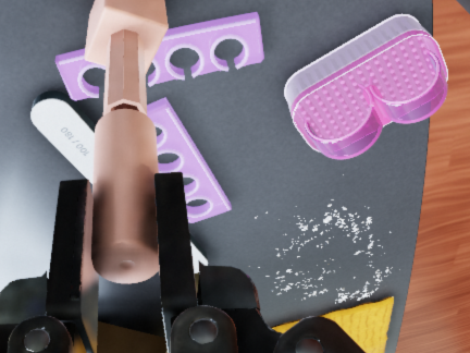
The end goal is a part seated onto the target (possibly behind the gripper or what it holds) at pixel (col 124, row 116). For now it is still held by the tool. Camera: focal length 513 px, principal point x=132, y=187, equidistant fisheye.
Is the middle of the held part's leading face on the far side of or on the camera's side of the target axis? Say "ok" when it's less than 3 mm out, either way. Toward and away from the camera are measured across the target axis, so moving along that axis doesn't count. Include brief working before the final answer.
Leading end at x=125, y=133, target at x=124, y=116
Gap along the axis ≈ 10.6 mm
Pushed straight on, it lands at x=125, y=110
Its miss has a component of 5.9 px towards the camera
Scale that way ≈ 2.52 px/mm
Offset = 5.9 / 2.52 = 2.3 mm
So: ok
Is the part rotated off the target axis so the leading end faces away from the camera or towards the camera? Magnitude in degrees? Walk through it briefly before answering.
If it were straight, the part would be seen about 41° from end-on
It's seen about 39° from end-on
Its rear end leans 41 - 39 = 2° towards the camera, so its leading end points away from the camera
So: Away, 2°
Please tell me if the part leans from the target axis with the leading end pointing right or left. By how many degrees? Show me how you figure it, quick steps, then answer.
Leading end at x=125, y=133
30 mm back along its center line: x=126, y=209
If it were straight, that would be at x=125, y=211
The difference has a component of 1.2 px right
At about 3.98 px/mm, that's 1.2 / 3.98 = 0.3 mm
Its rear end leans asin(0.3 / 30) = 1° that way, so its leading end points left
So: Left, 1°
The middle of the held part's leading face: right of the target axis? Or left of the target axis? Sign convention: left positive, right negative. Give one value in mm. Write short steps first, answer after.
Leading end at x=125, y=133, target at x=124, y=116
Gap along the axis ≈ 10.6 mm
Pushed straight on, it lands at x=125, y=110
Its miss has a component of 0.3 px right
Scale that way ≈ 3.23 px/mm
Offset = 0.3 / 3.23 = 0.1 mm
So: -0.1
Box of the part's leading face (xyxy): [94, 108, 155, 156]
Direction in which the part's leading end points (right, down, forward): [-0.02, -0.71, 0.70]
